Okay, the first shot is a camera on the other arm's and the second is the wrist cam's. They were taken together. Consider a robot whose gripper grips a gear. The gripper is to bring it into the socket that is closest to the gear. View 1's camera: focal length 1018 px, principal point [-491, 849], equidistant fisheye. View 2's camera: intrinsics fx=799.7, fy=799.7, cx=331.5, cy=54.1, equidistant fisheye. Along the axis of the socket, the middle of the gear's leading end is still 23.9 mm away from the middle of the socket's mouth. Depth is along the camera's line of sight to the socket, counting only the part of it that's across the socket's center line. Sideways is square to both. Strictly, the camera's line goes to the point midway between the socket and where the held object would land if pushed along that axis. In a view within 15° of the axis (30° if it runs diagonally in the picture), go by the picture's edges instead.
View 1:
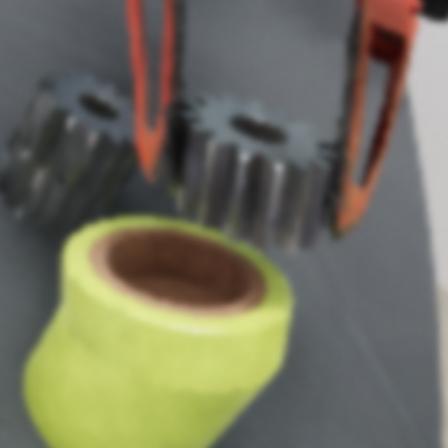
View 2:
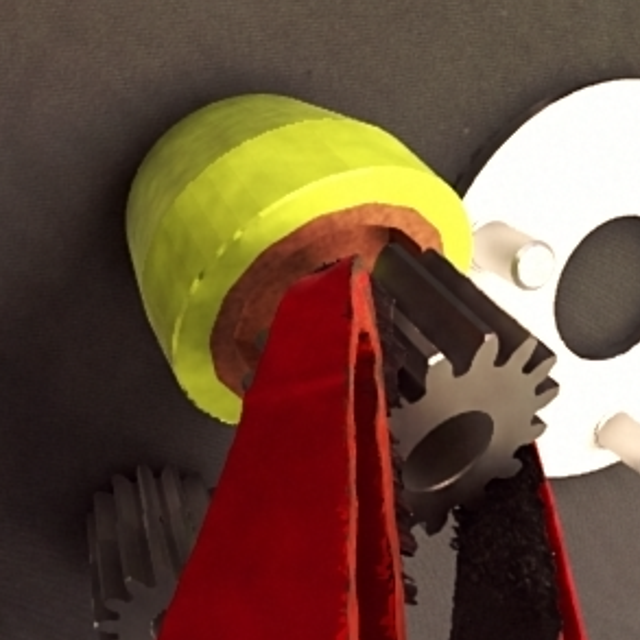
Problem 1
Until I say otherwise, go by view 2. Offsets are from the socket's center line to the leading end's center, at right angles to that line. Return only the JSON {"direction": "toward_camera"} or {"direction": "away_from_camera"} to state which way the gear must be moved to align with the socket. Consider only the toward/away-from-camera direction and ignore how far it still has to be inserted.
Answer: {"direction": "away_from_camera"}
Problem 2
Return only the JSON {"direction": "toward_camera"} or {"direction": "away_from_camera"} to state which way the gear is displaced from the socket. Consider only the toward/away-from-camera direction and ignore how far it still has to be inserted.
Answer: {"direction": "toward_camera"}
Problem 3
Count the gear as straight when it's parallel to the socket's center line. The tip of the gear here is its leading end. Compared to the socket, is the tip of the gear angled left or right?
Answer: Left.
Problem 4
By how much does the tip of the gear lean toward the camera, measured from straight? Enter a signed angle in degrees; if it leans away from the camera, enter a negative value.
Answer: -5°
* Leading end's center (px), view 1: [245, 211]
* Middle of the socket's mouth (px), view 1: [178, 268]
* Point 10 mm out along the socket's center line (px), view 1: [180, 237]
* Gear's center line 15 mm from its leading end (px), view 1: [253, 163]
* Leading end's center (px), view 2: [361, 352]
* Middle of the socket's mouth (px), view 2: [335, 313]
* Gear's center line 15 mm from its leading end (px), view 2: [410, 409]
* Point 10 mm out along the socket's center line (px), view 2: [359, 345]
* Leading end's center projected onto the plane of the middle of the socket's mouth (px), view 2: [296, 266]
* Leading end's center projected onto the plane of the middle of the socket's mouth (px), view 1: [237, 287]
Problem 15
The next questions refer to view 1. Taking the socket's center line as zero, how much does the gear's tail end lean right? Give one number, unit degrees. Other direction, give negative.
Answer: 4
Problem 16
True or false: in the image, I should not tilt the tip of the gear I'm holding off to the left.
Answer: True
